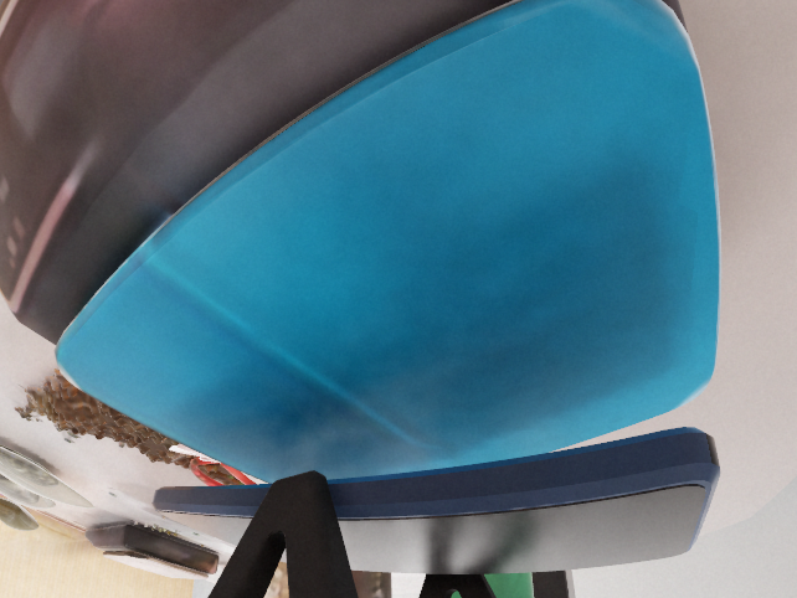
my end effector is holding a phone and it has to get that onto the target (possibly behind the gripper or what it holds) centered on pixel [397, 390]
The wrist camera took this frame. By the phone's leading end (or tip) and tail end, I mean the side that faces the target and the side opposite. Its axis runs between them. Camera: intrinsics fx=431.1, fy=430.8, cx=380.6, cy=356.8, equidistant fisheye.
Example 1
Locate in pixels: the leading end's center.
(393, 523)
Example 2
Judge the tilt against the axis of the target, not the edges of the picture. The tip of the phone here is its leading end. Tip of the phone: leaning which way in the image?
Right
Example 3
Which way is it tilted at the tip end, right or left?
right
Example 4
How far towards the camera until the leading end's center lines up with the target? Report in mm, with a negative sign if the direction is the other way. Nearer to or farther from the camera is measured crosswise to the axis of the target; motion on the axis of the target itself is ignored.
27.5
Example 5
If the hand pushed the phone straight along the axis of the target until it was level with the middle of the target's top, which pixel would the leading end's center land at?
(392, 436)
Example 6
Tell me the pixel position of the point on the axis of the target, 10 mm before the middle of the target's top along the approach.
(398, 422)
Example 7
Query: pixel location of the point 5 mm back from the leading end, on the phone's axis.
(391, 539)
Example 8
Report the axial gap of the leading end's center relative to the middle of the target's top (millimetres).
29.2 mm
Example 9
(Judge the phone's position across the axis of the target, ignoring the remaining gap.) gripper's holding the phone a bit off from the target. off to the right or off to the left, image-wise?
to the left
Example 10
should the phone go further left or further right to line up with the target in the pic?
further right
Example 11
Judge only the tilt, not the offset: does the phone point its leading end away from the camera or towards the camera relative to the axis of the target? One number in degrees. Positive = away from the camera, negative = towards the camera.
-1.6
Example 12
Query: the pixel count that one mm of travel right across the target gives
3.7
